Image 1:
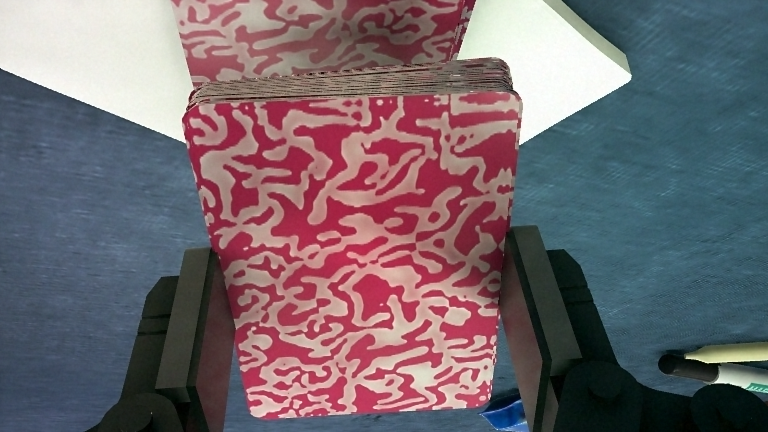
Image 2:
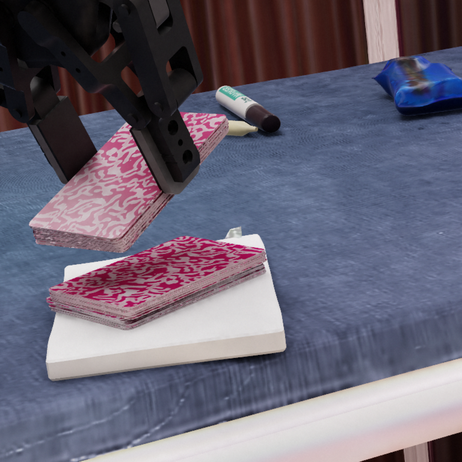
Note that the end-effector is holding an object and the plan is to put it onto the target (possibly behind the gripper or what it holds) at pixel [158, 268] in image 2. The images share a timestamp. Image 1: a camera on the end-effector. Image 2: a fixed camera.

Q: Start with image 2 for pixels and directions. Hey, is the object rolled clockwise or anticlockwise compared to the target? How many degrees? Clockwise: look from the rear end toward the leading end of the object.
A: 6° anticlockwise

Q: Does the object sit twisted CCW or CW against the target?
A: It sits twisted 6° CCW.

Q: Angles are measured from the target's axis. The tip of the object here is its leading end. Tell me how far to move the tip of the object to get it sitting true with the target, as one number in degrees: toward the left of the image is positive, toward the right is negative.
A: 17°

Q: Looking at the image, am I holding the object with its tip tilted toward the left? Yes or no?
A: No

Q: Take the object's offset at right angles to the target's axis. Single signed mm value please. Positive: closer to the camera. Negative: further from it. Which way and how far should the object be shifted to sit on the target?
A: 6.0

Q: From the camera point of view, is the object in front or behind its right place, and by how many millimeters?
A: Behind, 6.0 mm

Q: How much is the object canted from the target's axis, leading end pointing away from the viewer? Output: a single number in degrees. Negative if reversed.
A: 18

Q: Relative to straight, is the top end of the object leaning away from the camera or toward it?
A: It leans 18 degrees toward the camera.
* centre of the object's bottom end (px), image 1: (367, 249)
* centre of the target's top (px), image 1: (321, 105)
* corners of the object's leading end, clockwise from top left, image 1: (186, 80), (511, 54), (495, 370), (264, 388)
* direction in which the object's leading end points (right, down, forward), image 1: [-0.05, -0.63, 0.77]
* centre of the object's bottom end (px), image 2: (133, 186)
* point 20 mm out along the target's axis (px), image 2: (153, 226)
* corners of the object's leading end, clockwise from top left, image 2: (139, 126), (232, 130), (127, 255), (33, 244)
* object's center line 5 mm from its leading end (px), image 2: (129, 178)
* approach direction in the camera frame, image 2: [0.11, 0.96, 0.27]
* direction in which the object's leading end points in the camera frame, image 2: [0.36, 0.76, 0.54]
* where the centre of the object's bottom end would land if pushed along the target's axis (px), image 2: (144, 266)
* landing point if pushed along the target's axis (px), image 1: (358, 102)
